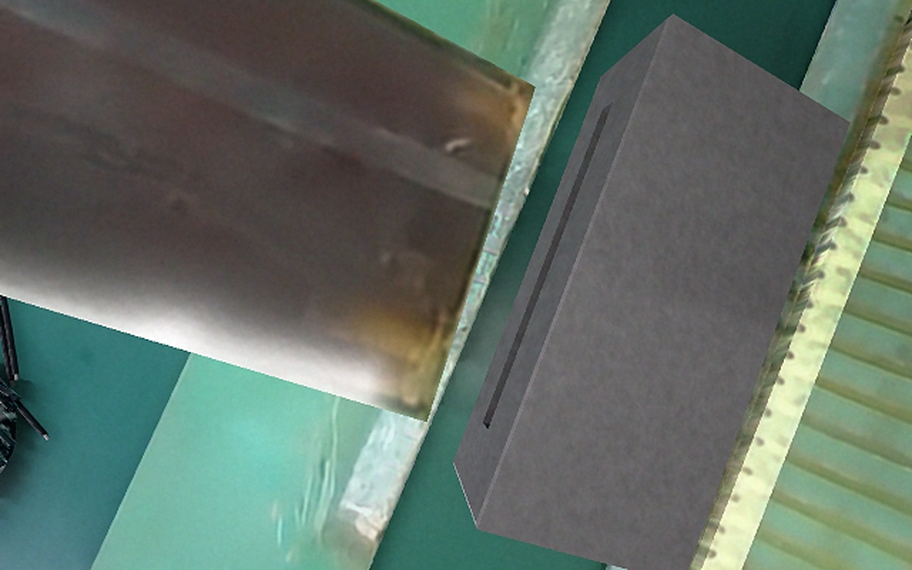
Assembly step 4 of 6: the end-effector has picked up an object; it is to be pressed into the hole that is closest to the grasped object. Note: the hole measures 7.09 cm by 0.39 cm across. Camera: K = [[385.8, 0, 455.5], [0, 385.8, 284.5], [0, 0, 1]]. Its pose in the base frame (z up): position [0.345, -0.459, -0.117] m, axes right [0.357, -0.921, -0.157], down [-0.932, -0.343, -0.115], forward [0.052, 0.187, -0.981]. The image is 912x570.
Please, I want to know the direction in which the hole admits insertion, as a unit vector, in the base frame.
[0.00, -0.93, -0.37]
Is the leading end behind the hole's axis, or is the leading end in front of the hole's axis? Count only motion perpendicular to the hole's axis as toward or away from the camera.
in front
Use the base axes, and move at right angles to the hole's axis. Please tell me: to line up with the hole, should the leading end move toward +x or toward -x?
+x
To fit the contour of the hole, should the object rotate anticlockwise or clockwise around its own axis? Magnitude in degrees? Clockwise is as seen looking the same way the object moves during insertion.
clockwise, 10°
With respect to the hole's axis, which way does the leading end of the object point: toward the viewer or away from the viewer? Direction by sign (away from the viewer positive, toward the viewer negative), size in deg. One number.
+2
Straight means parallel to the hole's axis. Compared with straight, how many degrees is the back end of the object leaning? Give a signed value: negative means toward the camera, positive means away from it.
-2°
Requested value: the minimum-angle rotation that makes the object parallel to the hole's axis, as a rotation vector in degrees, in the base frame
[-2, 0, 0]
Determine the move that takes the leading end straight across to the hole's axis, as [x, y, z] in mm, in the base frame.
[1.1, 0.5, -1.3]
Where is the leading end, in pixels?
(484, 241)
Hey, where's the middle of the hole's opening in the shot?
(547, 263)
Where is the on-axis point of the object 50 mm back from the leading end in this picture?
(216, 127)
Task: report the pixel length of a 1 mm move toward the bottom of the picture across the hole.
4.9
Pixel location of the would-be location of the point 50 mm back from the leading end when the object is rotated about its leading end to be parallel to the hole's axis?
(220, 129)
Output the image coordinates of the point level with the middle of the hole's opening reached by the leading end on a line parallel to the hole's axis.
(548, 268)
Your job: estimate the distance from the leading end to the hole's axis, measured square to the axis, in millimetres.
2 mm
